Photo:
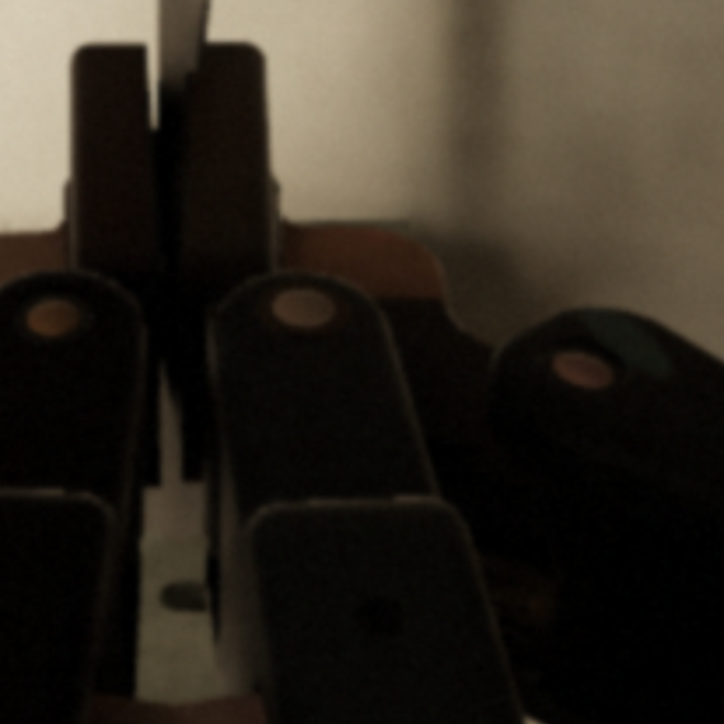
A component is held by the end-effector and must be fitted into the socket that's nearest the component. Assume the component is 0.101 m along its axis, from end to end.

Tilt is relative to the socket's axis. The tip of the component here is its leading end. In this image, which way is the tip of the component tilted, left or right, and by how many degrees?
Left, 10 degrees

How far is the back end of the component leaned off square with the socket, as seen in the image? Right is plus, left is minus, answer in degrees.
10°

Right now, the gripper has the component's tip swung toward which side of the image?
Left

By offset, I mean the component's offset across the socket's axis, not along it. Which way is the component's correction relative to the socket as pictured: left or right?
Right

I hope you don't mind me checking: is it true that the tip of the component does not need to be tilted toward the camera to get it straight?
Yes

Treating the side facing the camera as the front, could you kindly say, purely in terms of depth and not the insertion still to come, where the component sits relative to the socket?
In front of it
